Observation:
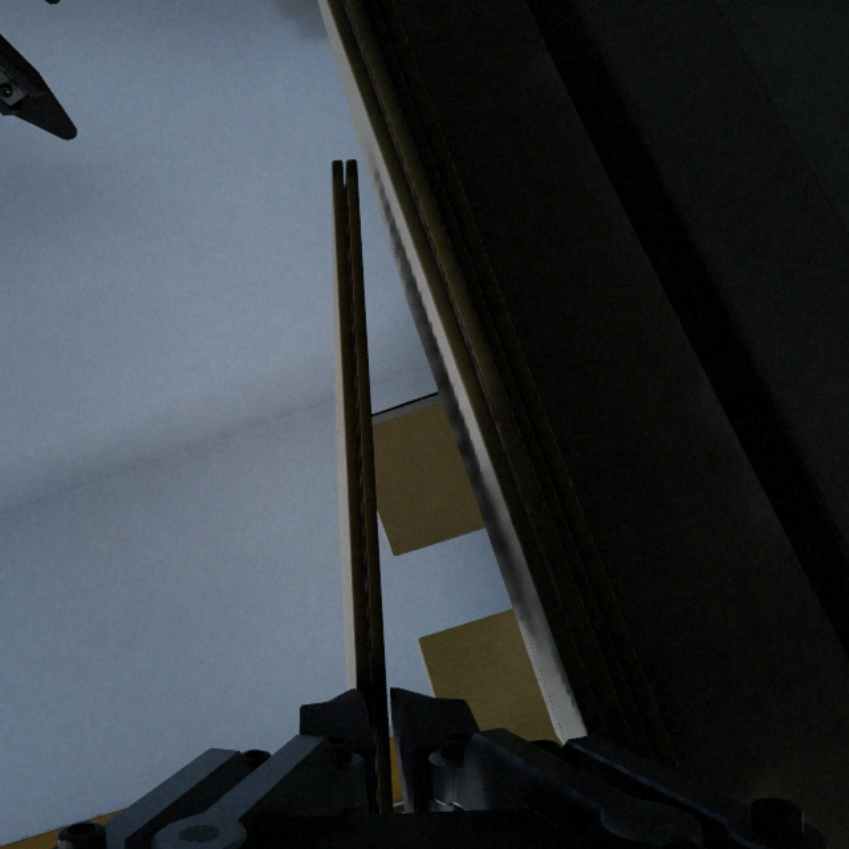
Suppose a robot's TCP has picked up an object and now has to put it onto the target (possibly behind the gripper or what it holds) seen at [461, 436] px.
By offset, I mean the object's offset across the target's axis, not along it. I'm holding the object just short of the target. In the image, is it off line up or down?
down
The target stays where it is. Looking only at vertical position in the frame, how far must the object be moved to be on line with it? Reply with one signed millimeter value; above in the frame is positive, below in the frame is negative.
+30.7 mm
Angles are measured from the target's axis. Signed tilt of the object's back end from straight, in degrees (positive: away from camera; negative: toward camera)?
-7.6°
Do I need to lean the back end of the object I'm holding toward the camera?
No.
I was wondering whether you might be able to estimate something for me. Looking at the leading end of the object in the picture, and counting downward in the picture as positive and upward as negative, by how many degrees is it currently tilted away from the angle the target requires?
+15.9°
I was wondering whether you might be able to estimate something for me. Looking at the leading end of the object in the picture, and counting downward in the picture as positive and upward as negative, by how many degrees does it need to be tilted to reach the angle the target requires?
-15.9°
